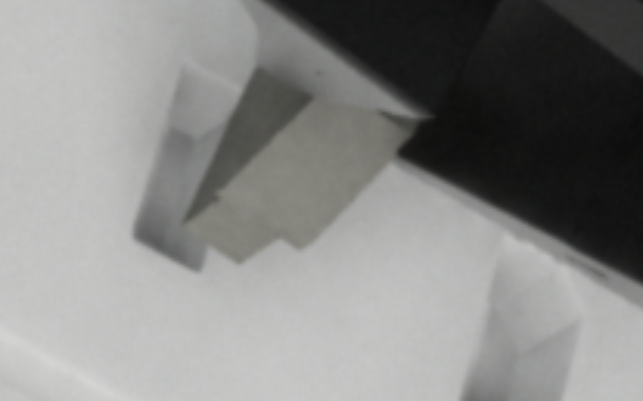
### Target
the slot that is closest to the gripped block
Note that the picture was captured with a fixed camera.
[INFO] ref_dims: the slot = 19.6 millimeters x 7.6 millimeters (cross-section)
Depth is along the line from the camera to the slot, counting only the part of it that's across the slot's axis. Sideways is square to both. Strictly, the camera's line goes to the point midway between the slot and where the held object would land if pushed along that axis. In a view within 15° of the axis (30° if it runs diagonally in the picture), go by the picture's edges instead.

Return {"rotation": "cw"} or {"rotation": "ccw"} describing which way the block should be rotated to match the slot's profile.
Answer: {"rotation": "ccw"}

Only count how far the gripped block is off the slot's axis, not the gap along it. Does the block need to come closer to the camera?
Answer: No.

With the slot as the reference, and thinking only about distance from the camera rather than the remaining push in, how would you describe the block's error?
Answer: Closer to the camera than the target

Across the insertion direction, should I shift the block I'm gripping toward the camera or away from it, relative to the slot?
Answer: I should shift it away from the camera.

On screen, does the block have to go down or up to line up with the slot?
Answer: Up

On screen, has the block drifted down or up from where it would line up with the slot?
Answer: Down

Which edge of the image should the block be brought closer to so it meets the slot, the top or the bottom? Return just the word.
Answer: top
